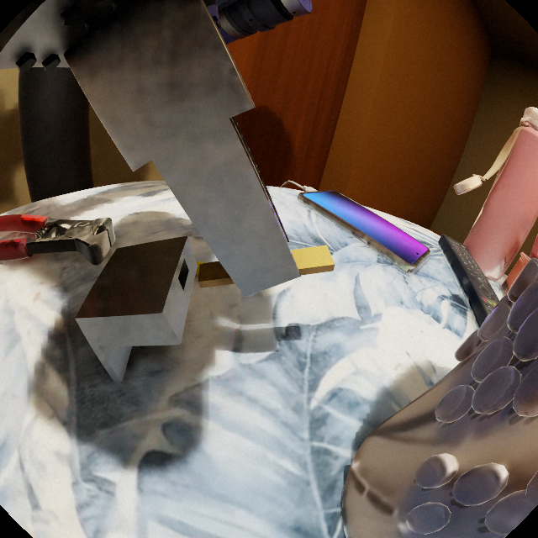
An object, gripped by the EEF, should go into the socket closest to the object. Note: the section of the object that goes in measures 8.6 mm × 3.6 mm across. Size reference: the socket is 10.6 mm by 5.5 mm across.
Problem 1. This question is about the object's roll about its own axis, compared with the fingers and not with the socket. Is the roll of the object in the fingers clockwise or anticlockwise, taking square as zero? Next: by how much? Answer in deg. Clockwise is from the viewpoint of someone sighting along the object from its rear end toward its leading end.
anticlockwise, 11°
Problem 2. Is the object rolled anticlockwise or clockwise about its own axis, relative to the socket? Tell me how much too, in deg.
anticlockwise, 12°
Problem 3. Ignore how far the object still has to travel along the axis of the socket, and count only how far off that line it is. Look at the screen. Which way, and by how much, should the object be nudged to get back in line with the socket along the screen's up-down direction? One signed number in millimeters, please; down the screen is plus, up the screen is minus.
-1 mm
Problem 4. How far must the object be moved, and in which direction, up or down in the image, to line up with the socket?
1 mm up
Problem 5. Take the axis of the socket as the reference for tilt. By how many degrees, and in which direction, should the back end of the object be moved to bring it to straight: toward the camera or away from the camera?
4°, toward the camera
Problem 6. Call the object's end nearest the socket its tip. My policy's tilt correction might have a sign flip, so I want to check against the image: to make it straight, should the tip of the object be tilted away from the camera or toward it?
The tip should be tilted away from the camera.
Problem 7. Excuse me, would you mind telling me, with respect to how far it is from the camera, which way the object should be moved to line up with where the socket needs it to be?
Nearer the camera
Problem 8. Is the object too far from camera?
Yes
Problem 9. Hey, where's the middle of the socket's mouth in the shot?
(183, 274)
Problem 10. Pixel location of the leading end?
(199, 275)
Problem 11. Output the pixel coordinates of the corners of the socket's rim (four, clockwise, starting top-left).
(184, 258), (189, 270), (183, 291), (178, 278)
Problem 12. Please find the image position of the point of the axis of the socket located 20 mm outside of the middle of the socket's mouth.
(242, 266)
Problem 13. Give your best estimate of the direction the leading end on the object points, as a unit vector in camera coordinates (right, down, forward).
[-0.99, 0.14, -0.07]
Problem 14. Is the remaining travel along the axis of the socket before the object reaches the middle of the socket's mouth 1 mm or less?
no
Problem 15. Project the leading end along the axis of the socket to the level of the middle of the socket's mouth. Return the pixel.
(187, 277)
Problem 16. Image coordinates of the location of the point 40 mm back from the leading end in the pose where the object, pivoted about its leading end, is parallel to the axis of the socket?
(315, 261)
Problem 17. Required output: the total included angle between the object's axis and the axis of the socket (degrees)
4°
